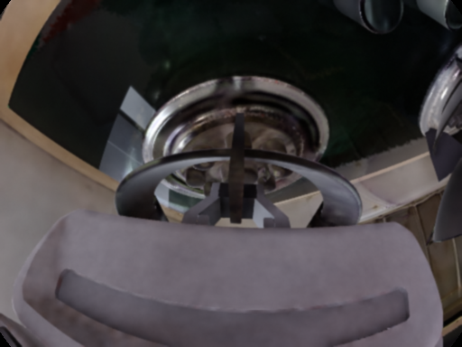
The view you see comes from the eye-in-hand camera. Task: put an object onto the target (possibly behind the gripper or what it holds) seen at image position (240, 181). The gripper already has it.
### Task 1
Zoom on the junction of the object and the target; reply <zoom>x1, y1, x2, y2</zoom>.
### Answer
<zoom>80, 40, 340, 300</zoom>
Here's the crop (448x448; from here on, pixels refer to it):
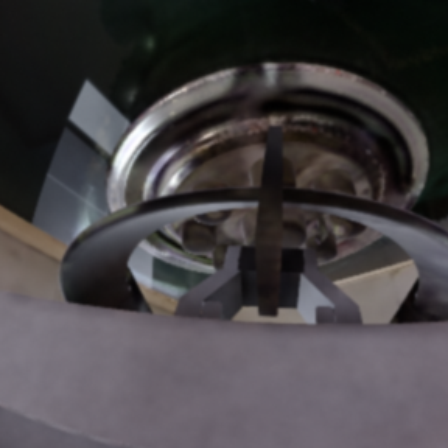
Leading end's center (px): [272, 275]
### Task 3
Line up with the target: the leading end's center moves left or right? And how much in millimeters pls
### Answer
Right, 5 mm
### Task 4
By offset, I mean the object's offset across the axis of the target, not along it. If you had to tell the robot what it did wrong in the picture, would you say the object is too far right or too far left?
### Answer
I'd say it's too far left.
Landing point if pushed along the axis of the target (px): [269, 245]
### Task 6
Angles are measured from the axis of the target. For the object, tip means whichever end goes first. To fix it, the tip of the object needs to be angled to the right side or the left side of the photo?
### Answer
It needs to be angled to the left side.
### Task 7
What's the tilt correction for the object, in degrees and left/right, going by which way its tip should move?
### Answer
8° left
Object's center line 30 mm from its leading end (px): [270, 317]
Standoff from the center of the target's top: 22 mm
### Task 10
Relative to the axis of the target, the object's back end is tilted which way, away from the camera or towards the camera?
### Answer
Towards
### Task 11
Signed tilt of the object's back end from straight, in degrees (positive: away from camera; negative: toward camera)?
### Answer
-9°
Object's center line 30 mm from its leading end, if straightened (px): [278, 319]
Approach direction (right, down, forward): [-0.09, -0.85, 0.51]
